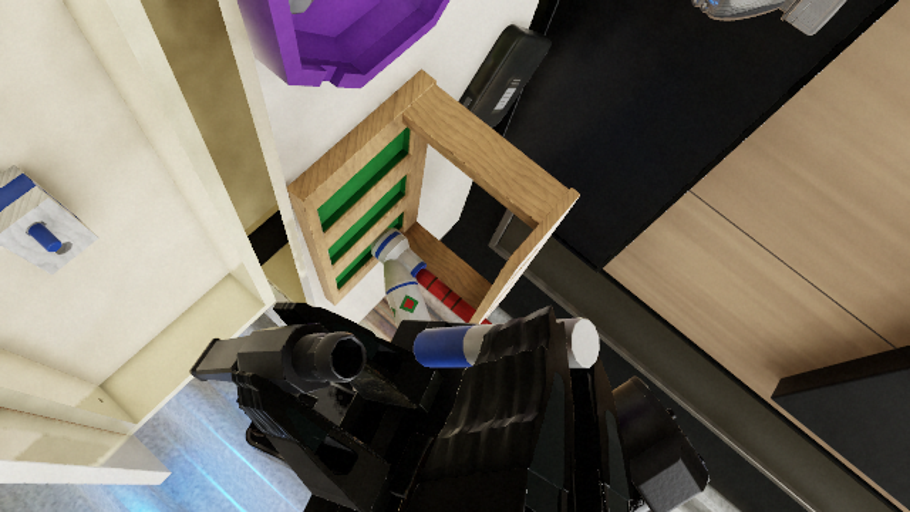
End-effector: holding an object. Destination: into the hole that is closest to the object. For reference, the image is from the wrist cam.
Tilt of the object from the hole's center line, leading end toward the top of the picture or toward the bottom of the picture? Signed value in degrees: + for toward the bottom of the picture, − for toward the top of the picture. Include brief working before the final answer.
Leading end at (425, 348)
30 mm back along its center line: (525, 344)
If it were straight, that would be at (527, 344)
The difference has a component of 0.2 px toward the bottom of the picture
At about 5.17 px/mm, that's 0.2 / 5.17 = 0.0 mm
Its tail end leans asin(0.0 / 30) = 0° that way
=> 0

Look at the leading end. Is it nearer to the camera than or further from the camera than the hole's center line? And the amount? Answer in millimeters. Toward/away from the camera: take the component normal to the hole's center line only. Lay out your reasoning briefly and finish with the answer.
Leading end at (425, 348), hole at (348, 356)
Gap along the axis ≈ 34.9 mm
Pushed straight in, it lands at (342, 351)
Its miss has a component of 6.2 px nearer to the camera
Scale that way ≈ 3.05 px/mm
Offset = 6.2 / 3.05 = 2.0 mm
=> Nearer, 2.0 mm

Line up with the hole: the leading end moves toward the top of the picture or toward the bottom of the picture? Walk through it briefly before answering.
Leading end at (425, 348), hole at (348, 356)
Gap along the axis ≈ 34.9 mm
Pushed straight in, it lands at (342, 351)
Its miss has a component of 6.0 px toward the top of the picture
Scale that way ≈ 3.65 px/mm
Offset = 6.0 / 3.65 = 1.6 mm
=> Down

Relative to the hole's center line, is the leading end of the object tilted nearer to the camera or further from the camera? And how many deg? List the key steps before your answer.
Leading end at (425, 348)
30 mm back along its center line: (525, 344)
If it were straight, that would be at (527, 344)
The difference has a component of 2.3 px nearer to the camera
At about 3.18 px/mm, that's 2.3 / 3.18 = 0.7 mm
Its tail end leans asin(0.7 / 30) = 1° that way, so its leading end points further from the camera
=> Further, 1°
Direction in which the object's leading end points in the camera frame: [-0.68, 0.14, 0.72]
